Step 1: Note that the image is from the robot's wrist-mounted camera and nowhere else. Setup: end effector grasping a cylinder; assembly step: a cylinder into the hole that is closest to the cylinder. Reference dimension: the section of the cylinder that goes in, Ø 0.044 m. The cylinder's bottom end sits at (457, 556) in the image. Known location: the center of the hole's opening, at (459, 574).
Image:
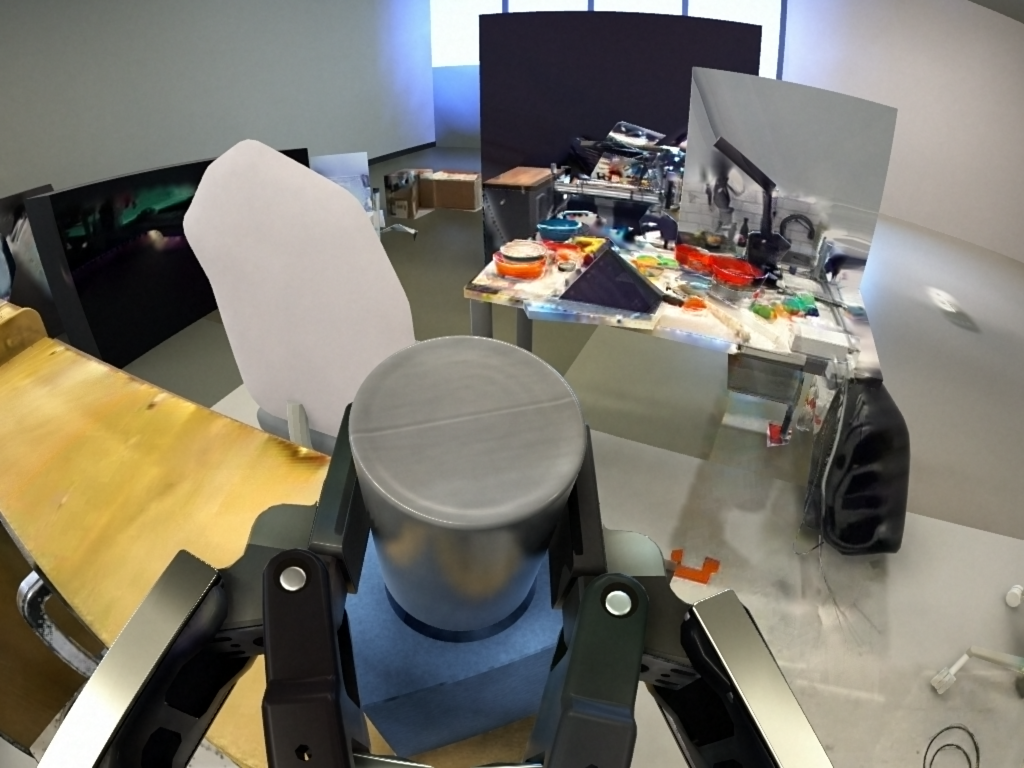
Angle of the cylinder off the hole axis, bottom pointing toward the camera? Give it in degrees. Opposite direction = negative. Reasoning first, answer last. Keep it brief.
Bottom at (457, 556)
50 mm back along its center line: (468, 456)
If it were straight, that would be at (440, 414)
The difference has a component of 38.8 px toward the camera
At about 3.15 px/mm, that's 38.8 / 3.15 = 12.3 mm
Its tail end leans asin(12.3 / 50) = 14° that way, so its bottom points away from the camera
Answer: -14
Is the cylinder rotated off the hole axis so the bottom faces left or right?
Left
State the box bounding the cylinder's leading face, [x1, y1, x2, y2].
[380, 489, 535, 631]
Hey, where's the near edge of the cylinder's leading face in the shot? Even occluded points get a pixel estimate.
(466, 631)
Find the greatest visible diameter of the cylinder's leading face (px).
156 px
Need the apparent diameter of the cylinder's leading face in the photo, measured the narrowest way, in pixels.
141 px
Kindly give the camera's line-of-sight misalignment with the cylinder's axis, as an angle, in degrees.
23 degrees
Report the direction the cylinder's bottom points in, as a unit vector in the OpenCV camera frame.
[-0.13, 0.67, 0.73]
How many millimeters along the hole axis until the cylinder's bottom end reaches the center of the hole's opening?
9.4 mm
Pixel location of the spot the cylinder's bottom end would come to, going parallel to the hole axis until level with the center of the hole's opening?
(460, 575)
